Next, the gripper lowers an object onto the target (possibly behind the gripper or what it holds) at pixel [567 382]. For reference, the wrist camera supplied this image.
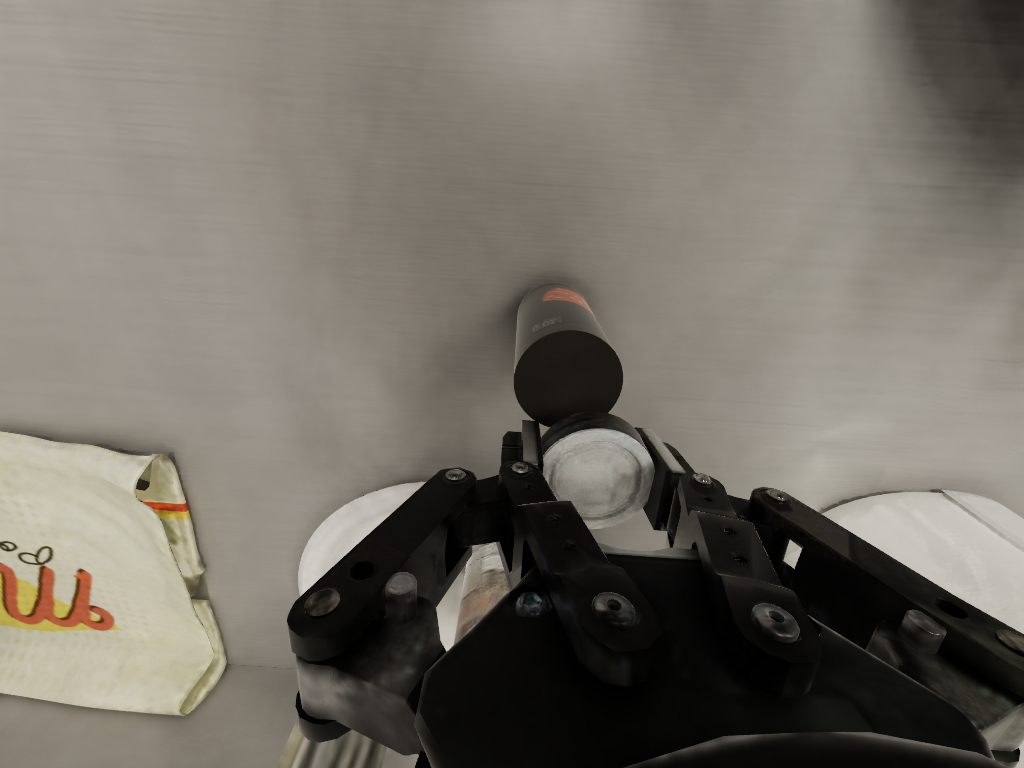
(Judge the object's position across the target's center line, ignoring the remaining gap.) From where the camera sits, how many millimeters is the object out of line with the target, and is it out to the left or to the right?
1 mm, to the right
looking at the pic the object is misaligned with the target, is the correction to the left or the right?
to the left
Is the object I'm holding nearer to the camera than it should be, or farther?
It's farther than it should be.
